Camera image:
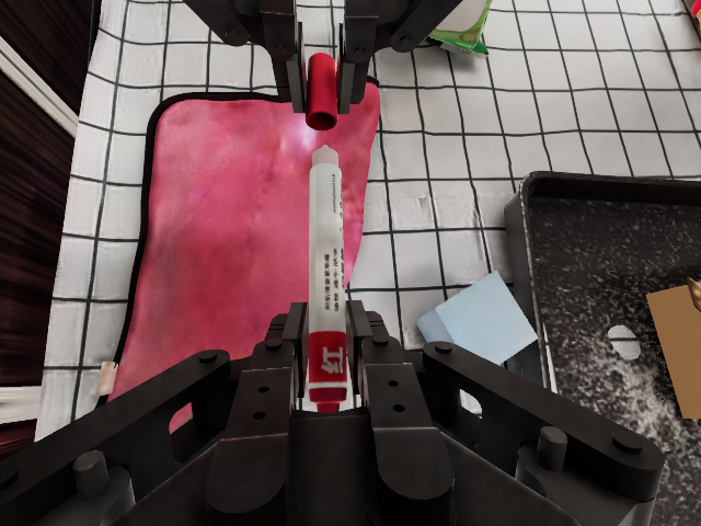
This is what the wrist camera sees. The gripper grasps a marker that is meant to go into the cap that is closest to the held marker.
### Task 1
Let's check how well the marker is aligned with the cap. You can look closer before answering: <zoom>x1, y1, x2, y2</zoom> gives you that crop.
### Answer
<zoom>220, 90, 390, 260</zoom>
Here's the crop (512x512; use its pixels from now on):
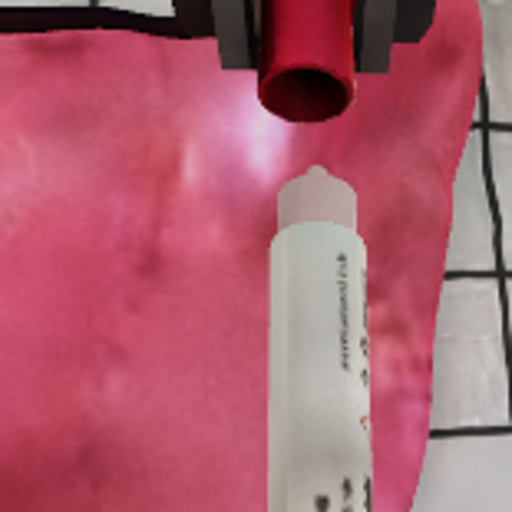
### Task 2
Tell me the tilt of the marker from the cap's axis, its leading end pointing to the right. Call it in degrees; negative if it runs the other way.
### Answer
0
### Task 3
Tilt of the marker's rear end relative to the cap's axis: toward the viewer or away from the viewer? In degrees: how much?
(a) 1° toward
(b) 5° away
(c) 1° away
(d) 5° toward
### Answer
d
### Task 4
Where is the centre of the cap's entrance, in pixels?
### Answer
x=305, y=96
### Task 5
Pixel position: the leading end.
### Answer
x=316, y=167
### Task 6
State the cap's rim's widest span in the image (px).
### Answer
84
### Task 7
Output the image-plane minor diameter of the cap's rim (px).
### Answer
52
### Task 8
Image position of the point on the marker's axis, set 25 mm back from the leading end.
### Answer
x=318, y=300
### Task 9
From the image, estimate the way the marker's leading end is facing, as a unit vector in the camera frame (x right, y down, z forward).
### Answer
[-0.03, -0.94, 0.35]
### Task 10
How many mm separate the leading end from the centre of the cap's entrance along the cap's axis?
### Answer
13.4 mm
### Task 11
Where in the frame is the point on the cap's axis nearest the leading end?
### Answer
x=305, y=167
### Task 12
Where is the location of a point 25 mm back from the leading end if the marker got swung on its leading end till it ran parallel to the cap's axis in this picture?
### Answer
x=317, y=307
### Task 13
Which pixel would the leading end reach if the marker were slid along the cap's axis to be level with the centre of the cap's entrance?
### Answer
x=316, y=96
